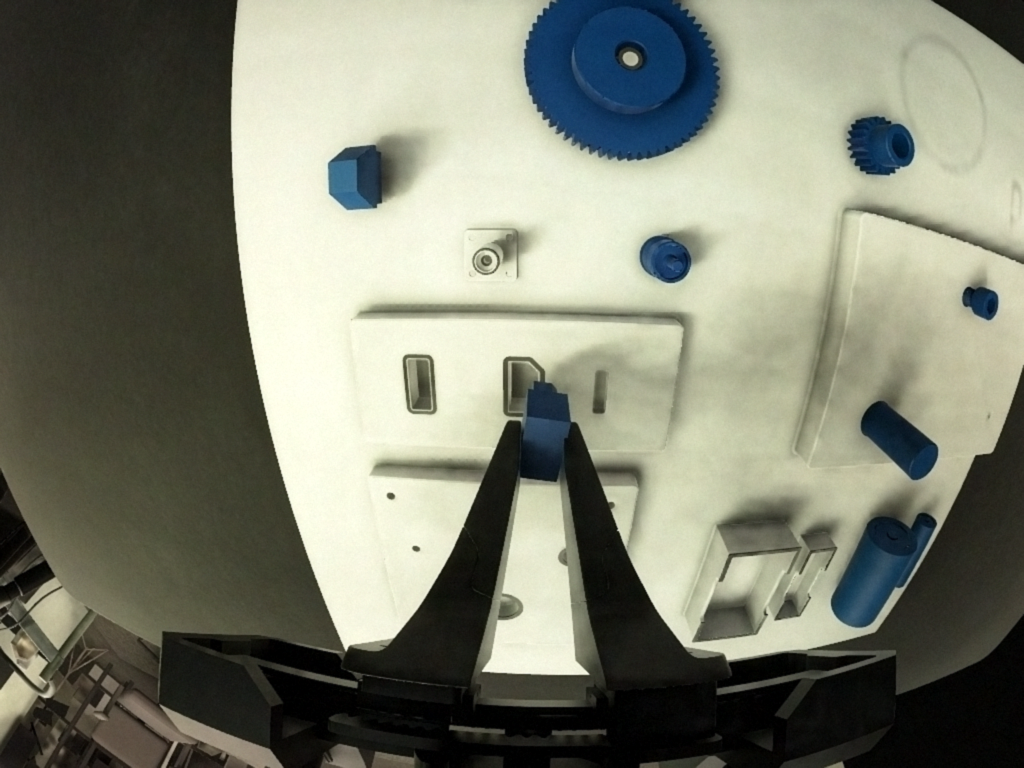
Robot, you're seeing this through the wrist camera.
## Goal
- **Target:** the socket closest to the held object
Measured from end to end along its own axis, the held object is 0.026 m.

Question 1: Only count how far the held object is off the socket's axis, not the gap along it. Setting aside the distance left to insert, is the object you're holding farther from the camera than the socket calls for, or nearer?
Farther
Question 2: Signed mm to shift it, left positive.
6 mm
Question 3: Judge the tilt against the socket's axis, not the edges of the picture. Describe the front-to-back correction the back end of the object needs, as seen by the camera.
Leaning toward the camera
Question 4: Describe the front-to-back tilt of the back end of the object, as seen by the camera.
Leaning away from the camera
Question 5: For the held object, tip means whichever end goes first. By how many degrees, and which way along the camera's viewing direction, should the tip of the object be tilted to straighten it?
4° away from the camera
